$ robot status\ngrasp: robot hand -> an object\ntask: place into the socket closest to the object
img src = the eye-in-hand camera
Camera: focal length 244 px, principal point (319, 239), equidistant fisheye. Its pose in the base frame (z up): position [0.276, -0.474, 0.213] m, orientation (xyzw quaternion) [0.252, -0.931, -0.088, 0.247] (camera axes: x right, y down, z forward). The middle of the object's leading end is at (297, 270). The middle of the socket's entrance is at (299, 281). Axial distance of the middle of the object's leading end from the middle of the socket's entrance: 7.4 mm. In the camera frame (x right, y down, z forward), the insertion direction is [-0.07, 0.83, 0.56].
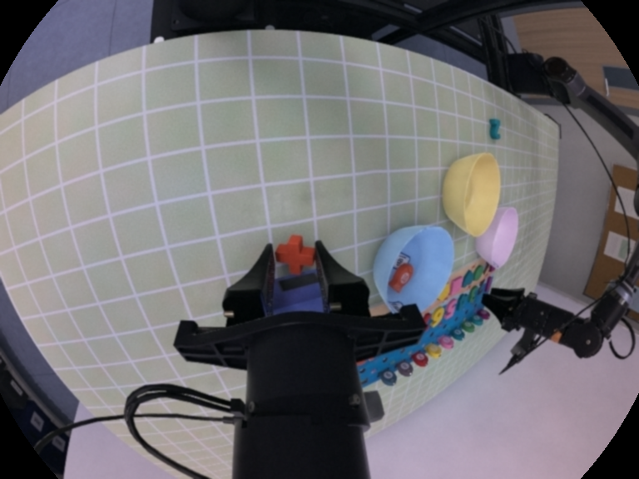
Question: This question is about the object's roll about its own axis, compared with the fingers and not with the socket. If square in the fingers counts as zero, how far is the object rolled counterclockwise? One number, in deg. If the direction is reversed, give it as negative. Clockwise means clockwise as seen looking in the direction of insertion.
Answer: -17
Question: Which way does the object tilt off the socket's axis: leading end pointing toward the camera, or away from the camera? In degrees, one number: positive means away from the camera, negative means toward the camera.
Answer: 1
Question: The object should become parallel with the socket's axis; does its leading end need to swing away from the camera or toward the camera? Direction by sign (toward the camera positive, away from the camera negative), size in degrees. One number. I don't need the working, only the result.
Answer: 1
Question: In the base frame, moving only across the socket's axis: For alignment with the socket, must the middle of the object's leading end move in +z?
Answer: Yes
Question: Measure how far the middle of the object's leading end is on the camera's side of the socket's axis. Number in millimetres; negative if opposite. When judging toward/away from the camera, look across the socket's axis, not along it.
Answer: -7
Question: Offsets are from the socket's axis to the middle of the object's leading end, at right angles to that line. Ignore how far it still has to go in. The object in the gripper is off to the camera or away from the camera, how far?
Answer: Away from the camera, 7 mm.
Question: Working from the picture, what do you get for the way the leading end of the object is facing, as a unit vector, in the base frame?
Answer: [-0.64, 0.72, -0.26]
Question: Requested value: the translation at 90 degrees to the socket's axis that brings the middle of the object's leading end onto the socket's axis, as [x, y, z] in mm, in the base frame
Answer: [-0.7, 1.8, 6.7]
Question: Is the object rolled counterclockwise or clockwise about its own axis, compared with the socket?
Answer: Clockwise
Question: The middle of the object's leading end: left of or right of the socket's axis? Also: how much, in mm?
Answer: 2 mm left
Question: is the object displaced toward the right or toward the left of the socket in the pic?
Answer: toward the left
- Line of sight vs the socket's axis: 46 degrees
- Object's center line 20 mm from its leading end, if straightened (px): (297, 251)
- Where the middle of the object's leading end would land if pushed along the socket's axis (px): (296, 276)
